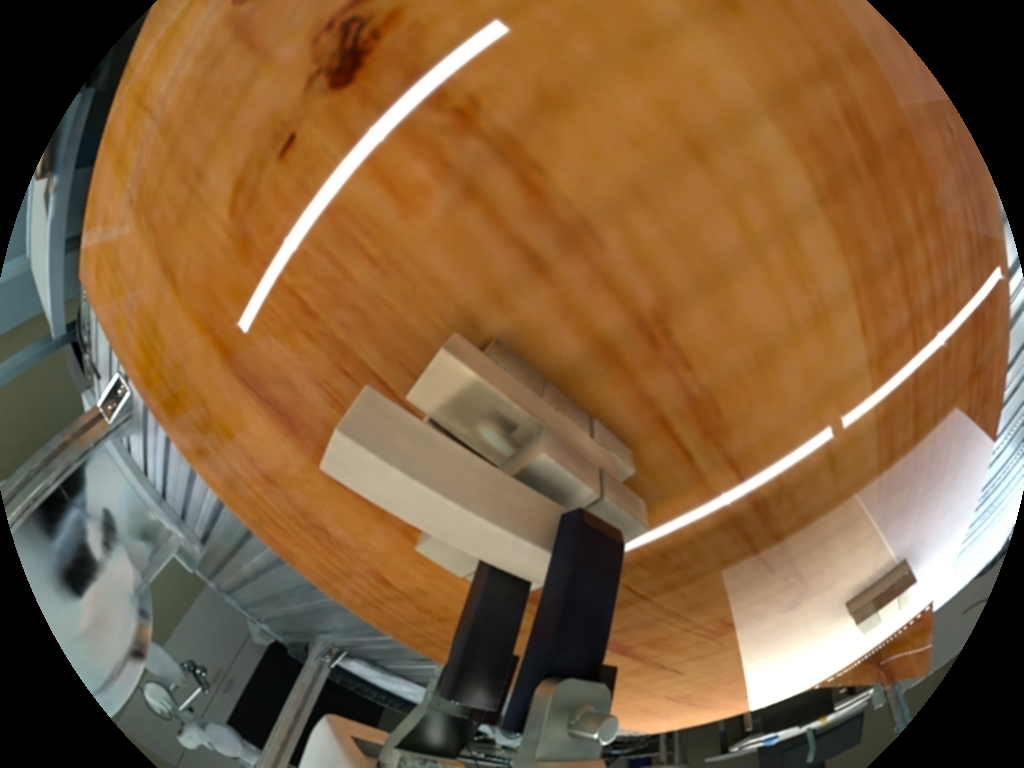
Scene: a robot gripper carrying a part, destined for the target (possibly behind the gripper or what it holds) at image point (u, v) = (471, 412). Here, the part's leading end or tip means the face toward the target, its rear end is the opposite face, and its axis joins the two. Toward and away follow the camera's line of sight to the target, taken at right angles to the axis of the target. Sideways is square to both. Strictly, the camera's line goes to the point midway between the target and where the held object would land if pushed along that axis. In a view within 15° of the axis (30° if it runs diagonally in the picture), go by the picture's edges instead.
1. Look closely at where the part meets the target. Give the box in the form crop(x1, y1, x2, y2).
crop(310, 290, 650, 630)
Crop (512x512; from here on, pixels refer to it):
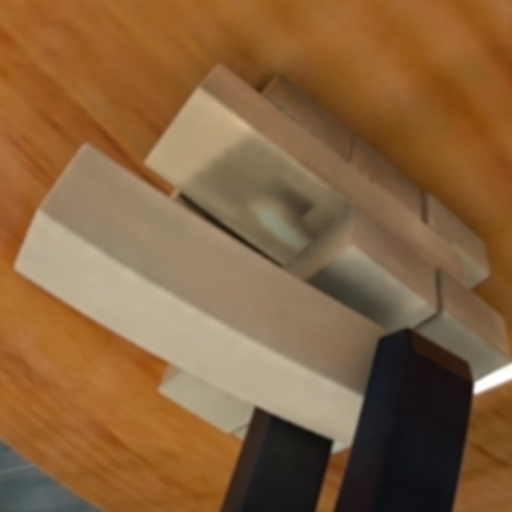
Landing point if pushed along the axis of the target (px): (277, 214)
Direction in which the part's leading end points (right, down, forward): [0.22, -0.65, 0.73]

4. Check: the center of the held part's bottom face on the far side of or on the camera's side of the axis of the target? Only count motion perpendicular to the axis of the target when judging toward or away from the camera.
Far side

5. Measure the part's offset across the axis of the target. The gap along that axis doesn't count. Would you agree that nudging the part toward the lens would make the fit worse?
No
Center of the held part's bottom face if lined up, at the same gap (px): (207, 257)
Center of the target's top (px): (243, 183)

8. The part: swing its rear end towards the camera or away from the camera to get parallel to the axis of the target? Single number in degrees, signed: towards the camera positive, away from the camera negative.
15

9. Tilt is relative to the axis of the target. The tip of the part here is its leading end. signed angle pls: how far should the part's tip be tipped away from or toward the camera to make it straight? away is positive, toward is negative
+15°
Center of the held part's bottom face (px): (249, 292)
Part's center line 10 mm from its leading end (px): (233, 340)
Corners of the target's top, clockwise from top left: (197, 83), (353, 203), (282, 268), (140, 163)
